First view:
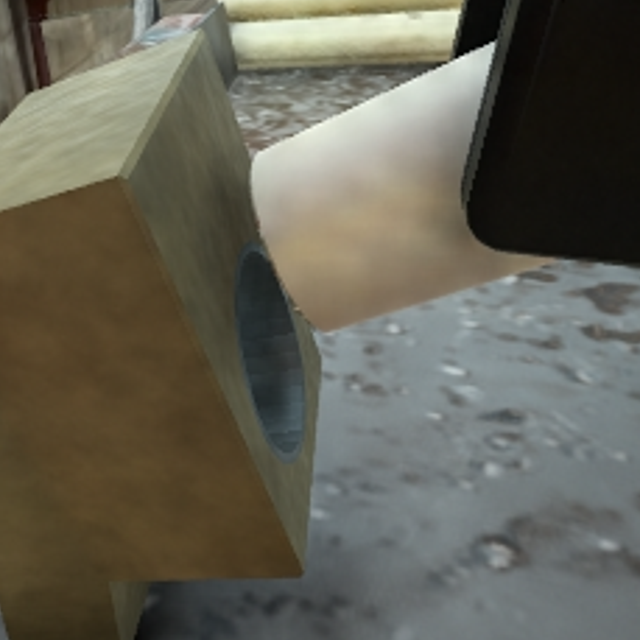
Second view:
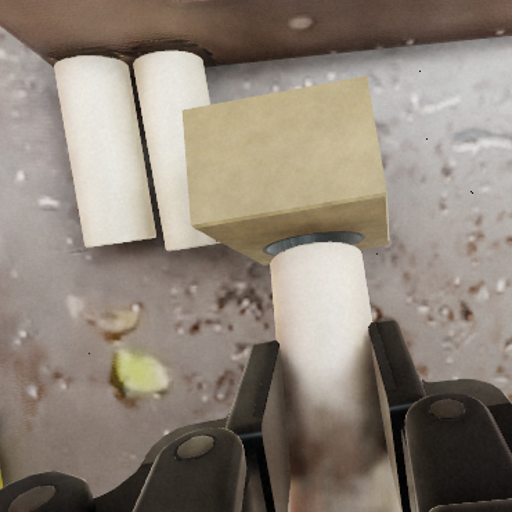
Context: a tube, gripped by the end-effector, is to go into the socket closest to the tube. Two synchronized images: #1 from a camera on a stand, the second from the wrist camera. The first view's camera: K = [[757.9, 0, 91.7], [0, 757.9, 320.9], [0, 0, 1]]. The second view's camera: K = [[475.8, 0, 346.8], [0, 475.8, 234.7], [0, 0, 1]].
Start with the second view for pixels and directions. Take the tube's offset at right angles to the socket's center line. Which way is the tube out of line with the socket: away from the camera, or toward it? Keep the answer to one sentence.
It is out of line toward the camera.

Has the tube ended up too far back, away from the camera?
No

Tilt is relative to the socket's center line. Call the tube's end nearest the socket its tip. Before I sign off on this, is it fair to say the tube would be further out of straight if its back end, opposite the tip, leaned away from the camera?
No

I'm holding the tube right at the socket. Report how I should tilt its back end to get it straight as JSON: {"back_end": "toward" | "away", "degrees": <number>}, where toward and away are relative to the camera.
{"back_end": "away", "degrees": 9}

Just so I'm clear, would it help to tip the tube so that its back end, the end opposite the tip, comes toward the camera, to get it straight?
No
